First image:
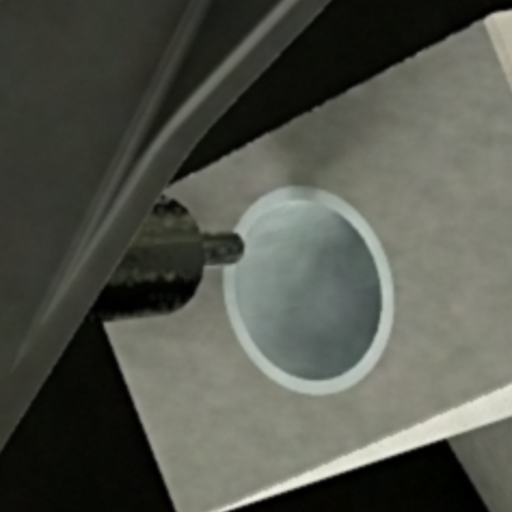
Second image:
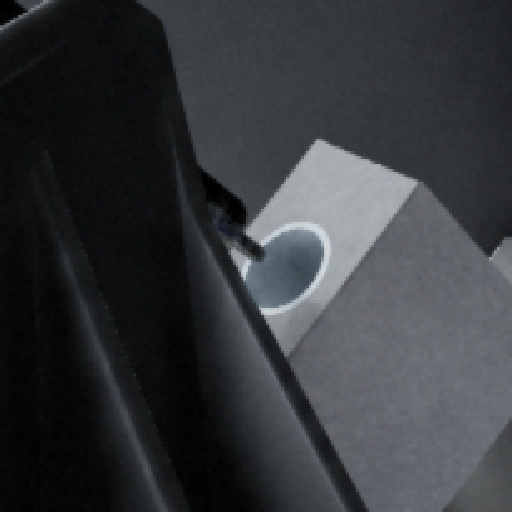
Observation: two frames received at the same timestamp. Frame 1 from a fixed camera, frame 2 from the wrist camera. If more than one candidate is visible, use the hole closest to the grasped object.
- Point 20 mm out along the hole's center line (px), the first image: (122, 338)
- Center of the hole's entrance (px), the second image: (283, 267)
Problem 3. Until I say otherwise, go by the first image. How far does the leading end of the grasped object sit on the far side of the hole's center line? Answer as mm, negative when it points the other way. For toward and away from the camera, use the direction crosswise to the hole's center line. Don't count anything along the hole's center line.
-0.8
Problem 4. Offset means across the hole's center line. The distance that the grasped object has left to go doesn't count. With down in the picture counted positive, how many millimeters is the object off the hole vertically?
-4.0 mm
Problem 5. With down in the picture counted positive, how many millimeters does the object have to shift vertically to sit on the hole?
4.0 mm
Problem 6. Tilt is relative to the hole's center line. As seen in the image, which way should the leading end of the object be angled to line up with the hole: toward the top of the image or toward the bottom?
top
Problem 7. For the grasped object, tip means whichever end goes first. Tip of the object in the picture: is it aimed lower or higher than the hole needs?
lower
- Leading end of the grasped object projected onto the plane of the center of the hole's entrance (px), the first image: (302, 231)
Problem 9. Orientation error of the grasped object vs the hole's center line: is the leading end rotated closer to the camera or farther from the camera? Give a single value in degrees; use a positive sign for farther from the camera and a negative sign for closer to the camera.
3
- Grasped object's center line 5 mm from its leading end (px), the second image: (240, 241)
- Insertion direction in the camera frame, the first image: [0.64, -0.17, 0.75]
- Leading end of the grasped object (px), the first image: (238, 246)
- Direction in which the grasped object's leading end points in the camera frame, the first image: [0.62, -0.08, 0.78]
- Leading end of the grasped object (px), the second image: (262, 258)
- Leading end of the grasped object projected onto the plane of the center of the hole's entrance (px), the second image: (293, 286)
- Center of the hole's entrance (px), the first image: (306, 290)
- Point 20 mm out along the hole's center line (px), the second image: (195, 185)
